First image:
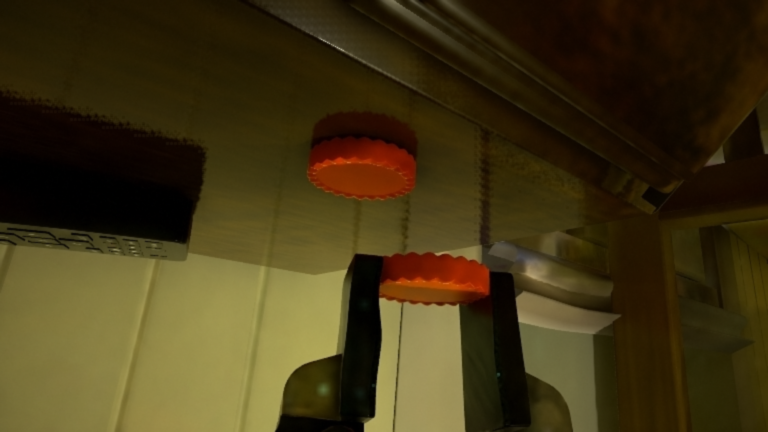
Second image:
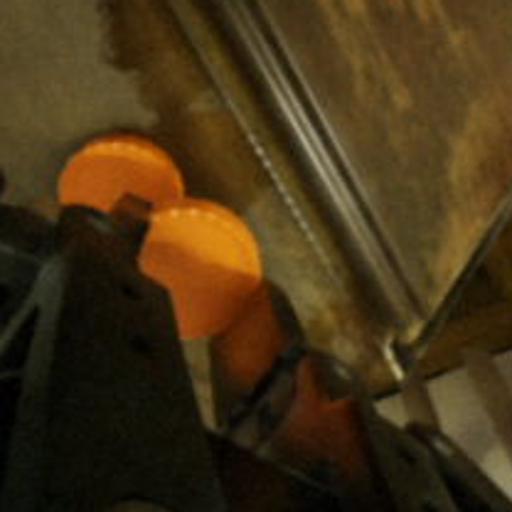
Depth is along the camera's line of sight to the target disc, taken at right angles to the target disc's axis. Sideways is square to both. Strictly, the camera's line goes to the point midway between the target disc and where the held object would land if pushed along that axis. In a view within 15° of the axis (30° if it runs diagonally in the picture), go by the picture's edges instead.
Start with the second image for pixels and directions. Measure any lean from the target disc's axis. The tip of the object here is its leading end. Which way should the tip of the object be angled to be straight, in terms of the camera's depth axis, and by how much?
Toward the camera, 5°
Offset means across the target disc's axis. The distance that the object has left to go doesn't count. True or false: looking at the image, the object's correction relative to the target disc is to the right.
False
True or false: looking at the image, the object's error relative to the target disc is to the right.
True
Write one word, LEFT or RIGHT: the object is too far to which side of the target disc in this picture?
RIGHT
